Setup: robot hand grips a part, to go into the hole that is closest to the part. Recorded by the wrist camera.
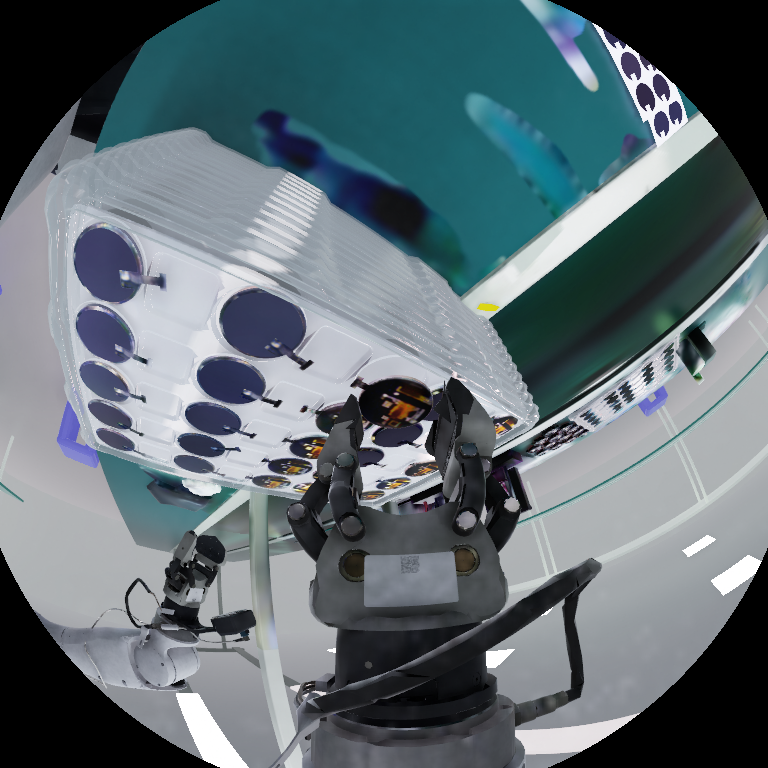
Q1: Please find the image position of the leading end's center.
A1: (395, 402)

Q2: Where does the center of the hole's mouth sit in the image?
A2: (391, 383)

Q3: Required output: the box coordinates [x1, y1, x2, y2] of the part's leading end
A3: [358, 374, 432, 425]

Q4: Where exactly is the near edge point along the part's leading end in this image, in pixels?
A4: (390, 374)

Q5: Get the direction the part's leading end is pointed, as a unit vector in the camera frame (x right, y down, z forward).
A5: [-0.01, -0.69, 0.72]

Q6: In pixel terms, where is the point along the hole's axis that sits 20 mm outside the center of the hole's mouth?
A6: (397, 409)

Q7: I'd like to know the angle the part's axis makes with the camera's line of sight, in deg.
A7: 48 deg

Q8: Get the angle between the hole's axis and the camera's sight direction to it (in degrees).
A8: 53 deg

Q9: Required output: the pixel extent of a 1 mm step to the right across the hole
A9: 1.6

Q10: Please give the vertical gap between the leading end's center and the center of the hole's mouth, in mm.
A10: 15 mm

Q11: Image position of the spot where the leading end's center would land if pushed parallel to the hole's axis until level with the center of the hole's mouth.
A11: (391, 383)

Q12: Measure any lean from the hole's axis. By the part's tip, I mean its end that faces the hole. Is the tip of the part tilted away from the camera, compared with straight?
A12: Yes

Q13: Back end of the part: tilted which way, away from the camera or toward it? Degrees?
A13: Toward the camera, 9°

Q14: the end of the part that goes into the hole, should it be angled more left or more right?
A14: left

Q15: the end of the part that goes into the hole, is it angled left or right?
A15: right

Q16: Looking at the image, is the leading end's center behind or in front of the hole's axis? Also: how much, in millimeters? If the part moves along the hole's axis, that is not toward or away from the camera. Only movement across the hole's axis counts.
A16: 0 mm
